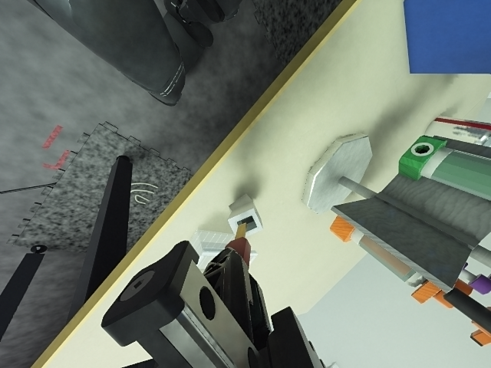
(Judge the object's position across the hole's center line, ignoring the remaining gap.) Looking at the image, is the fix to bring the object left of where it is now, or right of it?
The fix is to bring it right.
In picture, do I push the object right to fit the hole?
Yes
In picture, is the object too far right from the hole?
No
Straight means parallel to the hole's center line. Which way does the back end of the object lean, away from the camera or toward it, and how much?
Away from the camera, 15 degrees.
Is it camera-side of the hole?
Yes.
